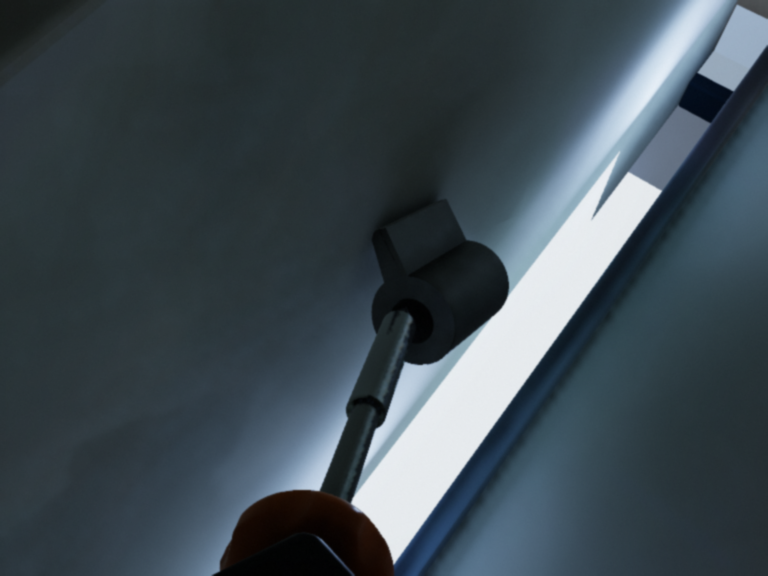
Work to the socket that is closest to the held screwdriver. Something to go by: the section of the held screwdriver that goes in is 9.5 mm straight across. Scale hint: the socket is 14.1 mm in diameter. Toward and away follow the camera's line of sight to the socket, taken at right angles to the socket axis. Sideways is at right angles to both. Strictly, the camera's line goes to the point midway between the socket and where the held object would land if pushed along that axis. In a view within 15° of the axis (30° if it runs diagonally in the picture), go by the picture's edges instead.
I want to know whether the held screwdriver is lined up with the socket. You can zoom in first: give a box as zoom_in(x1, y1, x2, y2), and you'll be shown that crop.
zoom_in(320, 220, 490, 390)
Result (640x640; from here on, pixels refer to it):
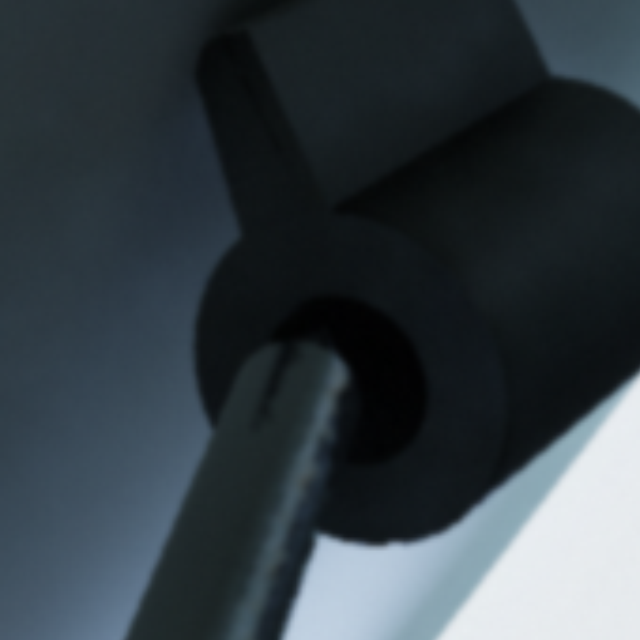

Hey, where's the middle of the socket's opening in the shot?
(346, 381)

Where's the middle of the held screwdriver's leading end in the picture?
(322, 334)

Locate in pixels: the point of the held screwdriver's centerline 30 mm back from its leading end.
(256, 517)

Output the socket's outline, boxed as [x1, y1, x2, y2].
[267, 295, 426, 465]

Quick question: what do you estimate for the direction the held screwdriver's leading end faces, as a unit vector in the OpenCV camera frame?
[0.17, -0.39, 0.90]

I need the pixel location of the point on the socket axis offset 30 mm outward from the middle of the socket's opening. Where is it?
(147, 520)

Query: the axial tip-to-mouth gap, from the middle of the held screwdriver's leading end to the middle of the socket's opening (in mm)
3 mm

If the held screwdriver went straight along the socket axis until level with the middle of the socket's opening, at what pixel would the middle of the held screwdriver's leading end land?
(343, 320)

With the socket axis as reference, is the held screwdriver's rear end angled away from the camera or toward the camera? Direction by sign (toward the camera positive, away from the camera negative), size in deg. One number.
12.6

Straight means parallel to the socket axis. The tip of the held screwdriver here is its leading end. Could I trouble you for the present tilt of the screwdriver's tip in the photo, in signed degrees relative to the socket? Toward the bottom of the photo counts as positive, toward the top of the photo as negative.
-15.3°

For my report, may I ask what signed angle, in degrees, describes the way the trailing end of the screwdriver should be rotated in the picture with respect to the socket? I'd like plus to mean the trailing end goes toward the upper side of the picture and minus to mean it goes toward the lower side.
+15.3°

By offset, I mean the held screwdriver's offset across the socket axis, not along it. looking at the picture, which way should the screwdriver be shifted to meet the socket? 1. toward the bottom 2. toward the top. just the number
1

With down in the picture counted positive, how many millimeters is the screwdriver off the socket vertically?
-4 mm

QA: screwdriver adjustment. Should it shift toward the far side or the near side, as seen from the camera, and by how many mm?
Far side, 3 mm

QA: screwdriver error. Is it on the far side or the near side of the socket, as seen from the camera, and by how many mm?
Near side, 3 mm
